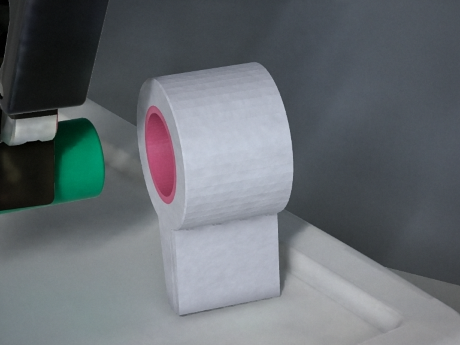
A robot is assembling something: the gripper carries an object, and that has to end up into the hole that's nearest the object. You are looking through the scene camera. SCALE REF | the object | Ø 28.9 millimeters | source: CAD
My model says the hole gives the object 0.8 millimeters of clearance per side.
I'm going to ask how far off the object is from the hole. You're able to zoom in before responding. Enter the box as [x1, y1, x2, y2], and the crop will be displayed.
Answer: [50, 70, 240, 260]
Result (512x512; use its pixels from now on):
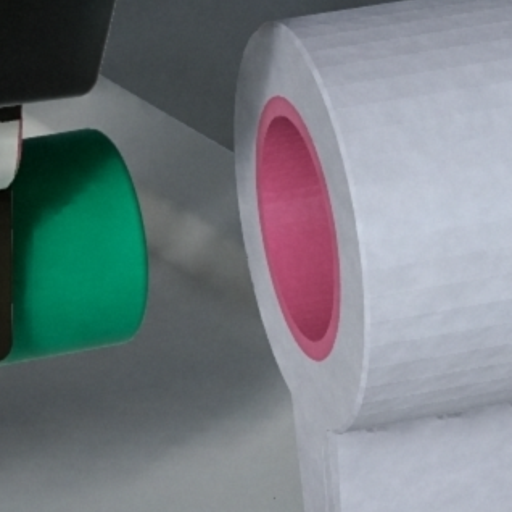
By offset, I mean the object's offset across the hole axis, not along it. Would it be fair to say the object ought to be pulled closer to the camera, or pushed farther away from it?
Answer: pulled
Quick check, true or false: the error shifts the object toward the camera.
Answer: False
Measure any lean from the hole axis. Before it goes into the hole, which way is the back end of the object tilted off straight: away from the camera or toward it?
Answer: The back end is tilted 4° toward the camera.
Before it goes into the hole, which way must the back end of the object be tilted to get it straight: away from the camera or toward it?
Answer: The back end must be tilted 4° away from the camera.
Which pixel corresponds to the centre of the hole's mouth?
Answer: (297, 228)
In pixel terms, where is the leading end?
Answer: (114, 234)
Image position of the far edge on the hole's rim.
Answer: (266, 233)
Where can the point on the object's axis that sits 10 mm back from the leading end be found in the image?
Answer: (42, 246)
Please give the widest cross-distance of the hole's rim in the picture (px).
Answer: 229 px
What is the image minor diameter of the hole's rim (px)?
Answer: 63 px
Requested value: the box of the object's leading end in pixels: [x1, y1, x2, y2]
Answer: [77, 127, 152, 341]
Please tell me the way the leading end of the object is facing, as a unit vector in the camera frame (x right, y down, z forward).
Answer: [0.91, -0.16, 0.38]
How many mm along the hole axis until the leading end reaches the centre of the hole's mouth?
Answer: 23.6 mm
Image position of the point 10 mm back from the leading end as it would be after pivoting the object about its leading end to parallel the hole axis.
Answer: (41, 246)
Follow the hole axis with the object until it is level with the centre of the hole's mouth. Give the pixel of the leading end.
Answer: (283, 206)
